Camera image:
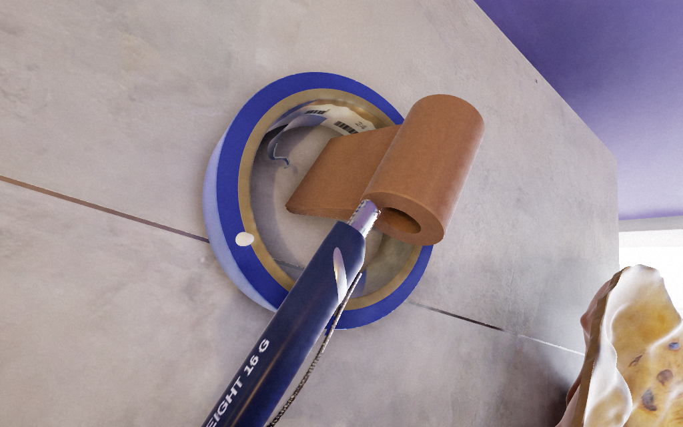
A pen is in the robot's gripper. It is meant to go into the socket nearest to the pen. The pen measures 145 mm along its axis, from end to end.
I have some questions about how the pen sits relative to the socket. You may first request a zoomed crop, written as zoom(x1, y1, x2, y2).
zoom(250, 120, 480, 350)
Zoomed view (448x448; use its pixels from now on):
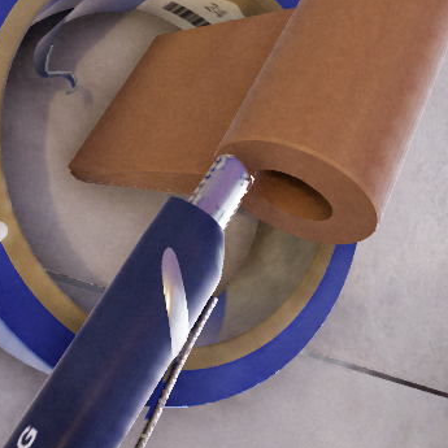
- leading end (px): (239, 163)
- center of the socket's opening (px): (291, 196)
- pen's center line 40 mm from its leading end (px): (75, 420)
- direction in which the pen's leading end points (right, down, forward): [0.53, -0.80, 0.29]
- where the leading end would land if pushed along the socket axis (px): (245, 152)
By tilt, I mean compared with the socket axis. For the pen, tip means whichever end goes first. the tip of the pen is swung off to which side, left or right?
right
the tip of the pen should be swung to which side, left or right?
left
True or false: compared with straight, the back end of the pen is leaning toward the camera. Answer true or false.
false
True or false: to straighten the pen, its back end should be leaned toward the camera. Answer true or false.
true
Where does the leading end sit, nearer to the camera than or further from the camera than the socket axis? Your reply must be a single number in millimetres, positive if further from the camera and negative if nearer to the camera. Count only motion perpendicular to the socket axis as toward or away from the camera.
-5.9
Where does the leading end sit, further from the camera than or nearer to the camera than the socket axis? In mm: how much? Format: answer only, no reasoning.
nearer, 5.9 mm
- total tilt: 8°
